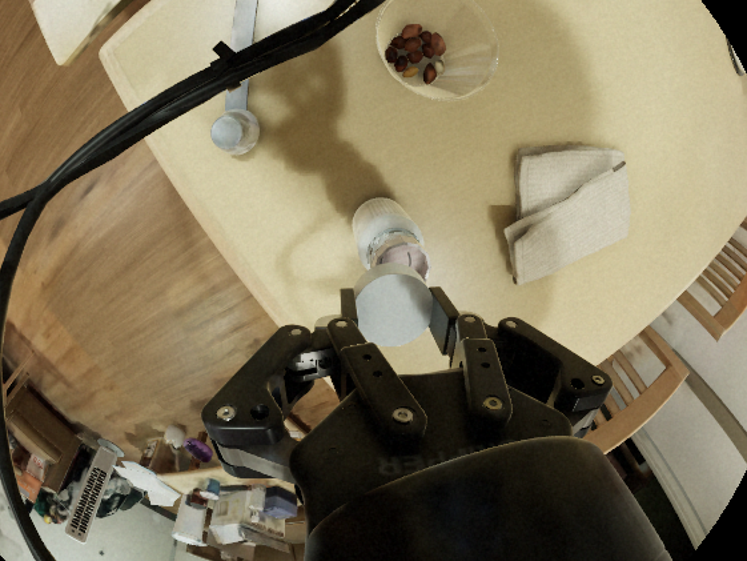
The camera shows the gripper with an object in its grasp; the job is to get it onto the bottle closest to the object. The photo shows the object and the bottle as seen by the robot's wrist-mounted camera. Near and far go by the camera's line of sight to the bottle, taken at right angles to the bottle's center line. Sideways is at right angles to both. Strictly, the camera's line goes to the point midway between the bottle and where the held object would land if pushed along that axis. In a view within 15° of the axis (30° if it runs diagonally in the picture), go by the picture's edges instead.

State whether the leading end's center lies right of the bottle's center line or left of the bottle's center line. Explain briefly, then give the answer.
Leading end at (389, 299), bottle at (403, 269)
Gap along the axis ≈ 26.0 mm
Pushed straight on, it lands at (382, 277)
Its miss has a component of 22.5 px left
Scale that way ≈ 1.54 px/mm
Offset = 22.5 / 1.54 = 14.6 mm
=> Left
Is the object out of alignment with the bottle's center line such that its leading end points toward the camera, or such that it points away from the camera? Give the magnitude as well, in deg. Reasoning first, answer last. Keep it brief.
Leading end at (389, 299)
10 mm back along its center line: (392, 306)
If it were straight, that would be at (392, 308)
The difference has a component of 1.8 px toward the camera
At about 1.49 px/mm, that's 1.8 / 1.49 = 1.2 mm
Its rear end leans asin(1.2 / 10) = 7° that way, so its leading end points away from the camera
=> Away, 7°
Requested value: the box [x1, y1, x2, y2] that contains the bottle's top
[374, 242, 431, 294]
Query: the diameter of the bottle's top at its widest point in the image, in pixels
59 px
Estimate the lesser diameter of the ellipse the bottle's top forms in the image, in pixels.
51 px
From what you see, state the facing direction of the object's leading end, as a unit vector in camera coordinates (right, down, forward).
[-0.02, -0.35, 0.94]
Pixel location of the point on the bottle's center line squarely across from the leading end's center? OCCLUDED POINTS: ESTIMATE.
(413, 289)
